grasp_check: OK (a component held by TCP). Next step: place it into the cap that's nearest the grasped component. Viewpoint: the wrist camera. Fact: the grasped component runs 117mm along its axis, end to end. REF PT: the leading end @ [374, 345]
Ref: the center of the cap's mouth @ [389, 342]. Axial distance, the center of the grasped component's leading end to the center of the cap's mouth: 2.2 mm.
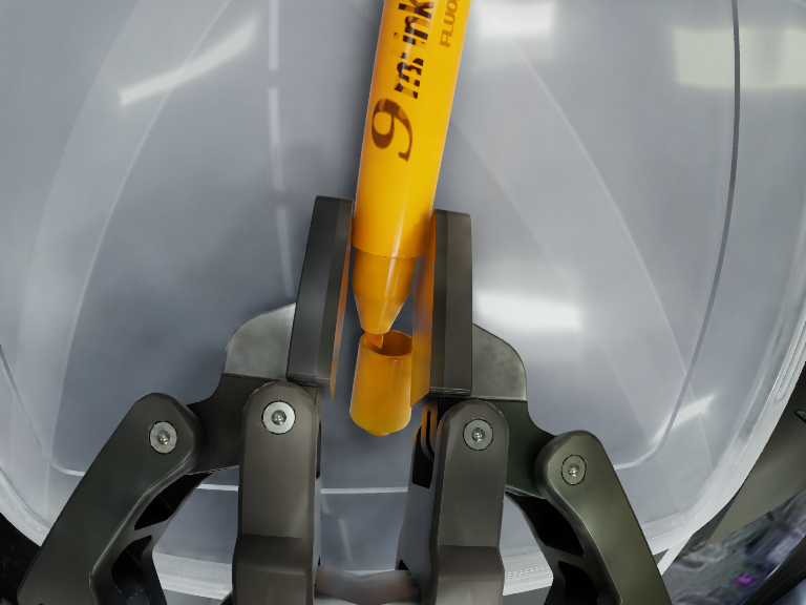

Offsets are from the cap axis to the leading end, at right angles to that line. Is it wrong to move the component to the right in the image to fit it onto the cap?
No
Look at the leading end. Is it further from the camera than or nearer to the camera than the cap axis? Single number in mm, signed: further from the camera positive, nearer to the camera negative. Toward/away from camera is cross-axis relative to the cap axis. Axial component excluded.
-6.3
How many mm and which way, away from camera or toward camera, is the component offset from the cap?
6.3 mm toward the camera.
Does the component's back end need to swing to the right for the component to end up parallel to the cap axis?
no
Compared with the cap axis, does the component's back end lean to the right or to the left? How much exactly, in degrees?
2° right
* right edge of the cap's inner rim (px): [414, 345]
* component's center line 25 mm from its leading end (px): [388, 251]
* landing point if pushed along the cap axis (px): [373, 353]
